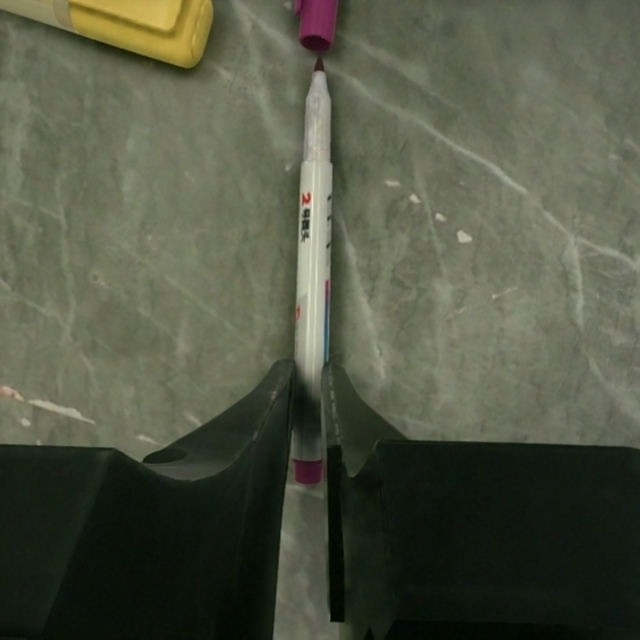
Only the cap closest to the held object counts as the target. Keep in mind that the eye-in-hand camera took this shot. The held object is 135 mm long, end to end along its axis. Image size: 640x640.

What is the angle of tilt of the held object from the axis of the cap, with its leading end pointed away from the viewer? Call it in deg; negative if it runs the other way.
+7
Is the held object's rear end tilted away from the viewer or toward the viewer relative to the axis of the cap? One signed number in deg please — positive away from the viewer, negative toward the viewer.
-7
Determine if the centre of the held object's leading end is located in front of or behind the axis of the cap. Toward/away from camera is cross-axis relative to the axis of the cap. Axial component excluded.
behind
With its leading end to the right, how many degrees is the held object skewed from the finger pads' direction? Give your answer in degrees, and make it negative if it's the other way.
0
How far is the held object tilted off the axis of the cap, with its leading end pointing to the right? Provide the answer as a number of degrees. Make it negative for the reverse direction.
-4
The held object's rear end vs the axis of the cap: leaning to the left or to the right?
right
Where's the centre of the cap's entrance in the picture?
(315,43)
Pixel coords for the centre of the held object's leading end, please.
(319,57)
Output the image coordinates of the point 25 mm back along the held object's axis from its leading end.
(317,134)
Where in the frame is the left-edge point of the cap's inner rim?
(300,41)
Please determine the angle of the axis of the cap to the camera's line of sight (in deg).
64
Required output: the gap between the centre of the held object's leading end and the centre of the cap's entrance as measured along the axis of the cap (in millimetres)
3.4
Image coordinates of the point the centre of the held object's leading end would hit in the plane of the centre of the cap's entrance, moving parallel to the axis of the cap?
(320,46)
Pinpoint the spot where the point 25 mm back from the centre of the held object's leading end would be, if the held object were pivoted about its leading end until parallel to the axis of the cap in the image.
(311,136)
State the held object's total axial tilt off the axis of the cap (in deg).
8
